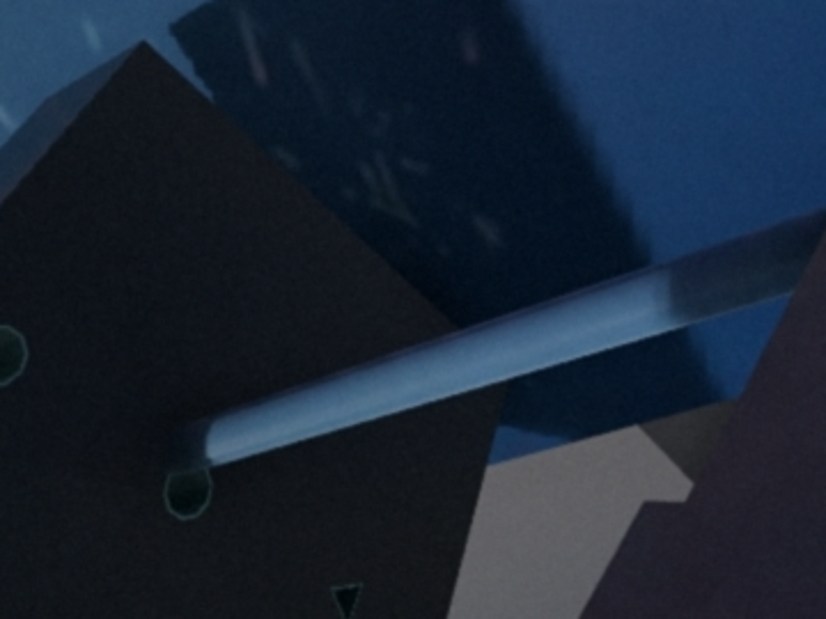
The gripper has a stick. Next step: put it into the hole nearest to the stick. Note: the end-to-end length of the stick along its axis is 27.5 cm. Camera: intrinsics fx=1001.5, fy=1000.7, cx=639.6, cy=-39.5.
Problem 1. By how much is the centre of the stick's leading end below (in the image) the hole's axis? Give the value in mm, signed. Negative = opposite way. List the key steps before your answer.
Leading end at (179, 451), hole at (188, 489)
Gap along the axis ≈ 2.7 mm
Pushed straight in, it lands at (168, 454)
Its miss has a component of 39.4 px toward the top of the picture
Scale that way ≈ 6.85 px/mm
Offset = 39.4 / 6.85 = 5.8 mm
=> -5.8
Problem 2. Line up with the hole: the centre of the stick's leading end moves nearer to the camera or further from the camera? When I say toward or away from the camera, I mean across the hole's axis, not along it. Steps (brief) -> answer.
Leading end at (179, 451), hole at (188, 489)
Gap along the axis ≈ 2.7 mm
Pushed straight in, it lands at (168, 454)
Its miss has a component of 15.4 px nearer to the camera
Scale that way ≈ 5.95 px/mm
Offset = 15.4 / 5.95 = 2.6 mm
=> further
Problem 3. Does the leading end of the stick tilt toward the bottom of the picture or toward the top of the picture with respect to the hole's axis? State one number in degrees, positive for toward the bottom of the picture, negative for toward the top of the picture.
-1
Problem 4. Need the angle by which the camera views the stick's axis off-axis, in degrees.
31°
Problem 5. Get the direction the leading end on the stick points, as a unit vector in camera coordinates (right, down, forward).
[-0.78, 0.41, 0.47]
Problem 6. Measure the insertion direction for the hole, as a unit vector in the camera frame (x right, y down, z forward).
[-0.82, 0.41, 0.40]
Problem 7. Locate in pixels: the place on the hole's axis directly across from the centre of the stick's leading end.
(199, 485)
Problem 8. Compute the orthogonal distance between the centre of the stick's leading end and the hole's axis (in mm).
6.3 mm
